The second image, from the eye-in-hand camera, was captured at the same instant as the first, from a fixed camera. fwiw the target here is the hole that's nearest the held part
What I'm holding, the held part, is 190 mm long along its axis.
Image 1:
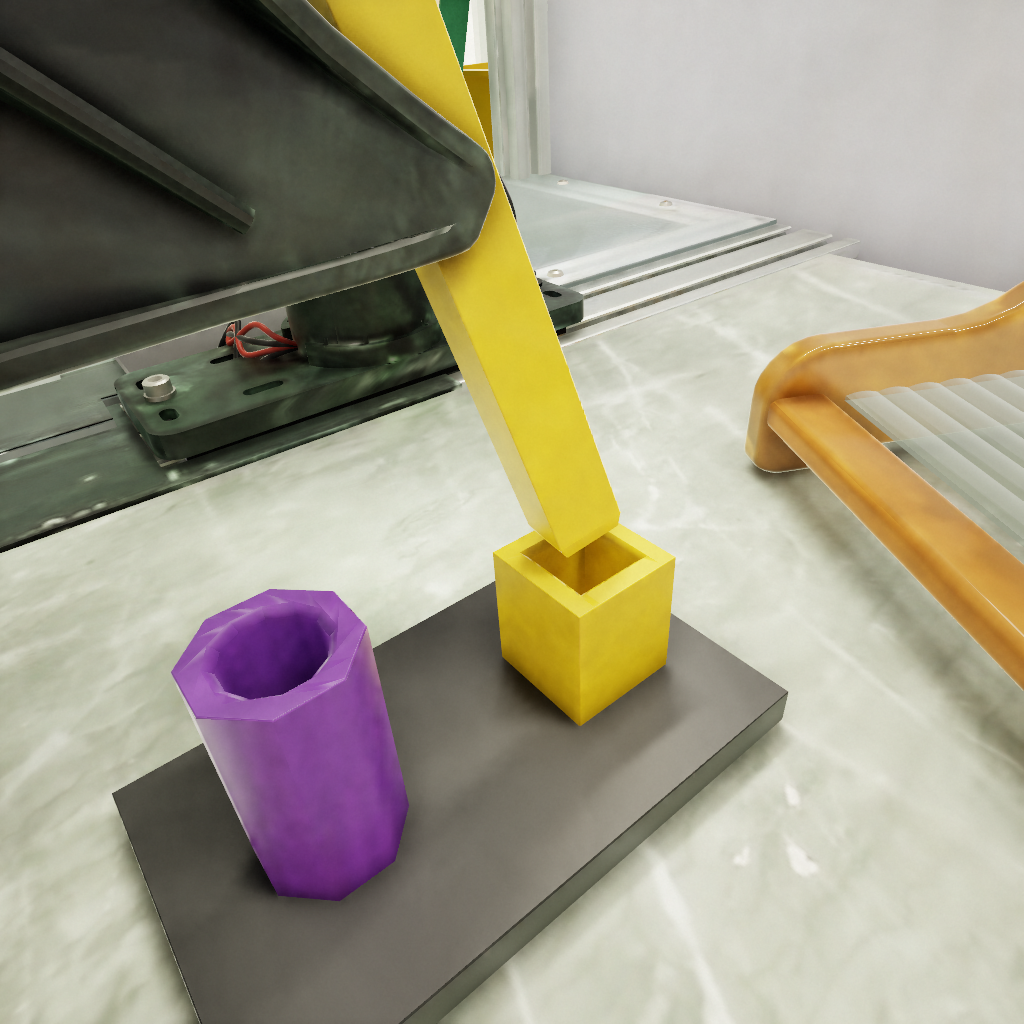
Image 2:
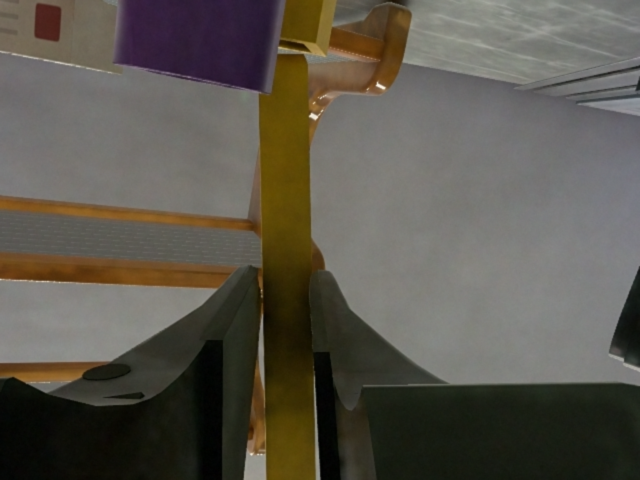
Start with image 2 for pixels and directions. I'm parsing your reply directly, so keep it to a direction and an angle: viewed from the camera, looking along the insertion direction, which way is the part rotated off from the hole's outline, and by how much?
clockwise 11°

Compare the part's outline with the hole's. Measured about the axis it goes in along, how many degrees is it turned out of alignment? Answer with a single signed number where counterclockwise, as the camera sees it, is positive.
-11 degrees

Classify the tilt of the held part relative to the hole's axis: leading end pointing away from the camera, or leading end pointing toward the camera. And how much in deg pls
15° away

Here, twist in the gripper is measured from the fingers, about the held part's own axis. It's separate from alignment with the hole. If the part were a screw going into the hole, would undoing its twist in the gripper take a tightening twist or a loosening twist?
It would take a loosening twist of 5 degrees.

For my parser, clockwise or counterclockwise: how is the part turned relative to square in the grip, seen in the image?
clockwise

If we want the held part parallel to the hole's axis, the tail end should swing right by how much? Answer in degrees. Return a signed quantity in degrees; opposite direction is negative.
-10

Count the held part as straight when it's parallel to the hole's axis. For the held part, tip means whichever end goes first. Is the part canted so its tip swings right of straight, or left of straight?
Left
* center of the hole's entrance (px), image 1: (582, 554)
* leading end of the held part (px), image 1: (578, 530)
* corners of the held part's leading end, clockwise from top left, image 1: (536, 535), (588, 503), (622, 525), (567, 560)
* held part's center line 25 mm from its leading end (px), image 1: (534, 423)
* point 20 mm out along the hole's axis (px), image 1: (582, 468)
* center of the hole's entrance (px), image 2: (278, 43)
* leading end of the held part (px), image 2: (282, 60)
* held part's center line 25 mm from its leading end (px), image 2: (283, 145)
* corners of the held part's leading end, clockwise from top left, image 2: (259, 52), (305, 52), (303, 68), (260, 67)
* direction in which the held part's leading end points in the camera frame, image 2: [-0.02, -1.00, 0.00]
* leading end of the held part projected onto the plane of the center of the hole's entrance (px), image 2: (284, 44)
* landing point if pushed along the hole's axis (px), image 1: (578, 548)

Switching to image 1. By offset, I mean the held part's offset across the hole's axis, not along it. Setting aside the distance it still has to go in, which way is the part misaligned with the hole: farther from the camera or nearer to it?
Farther

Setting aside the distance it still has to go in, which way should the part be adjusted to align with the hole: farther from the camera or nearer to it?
Nearer
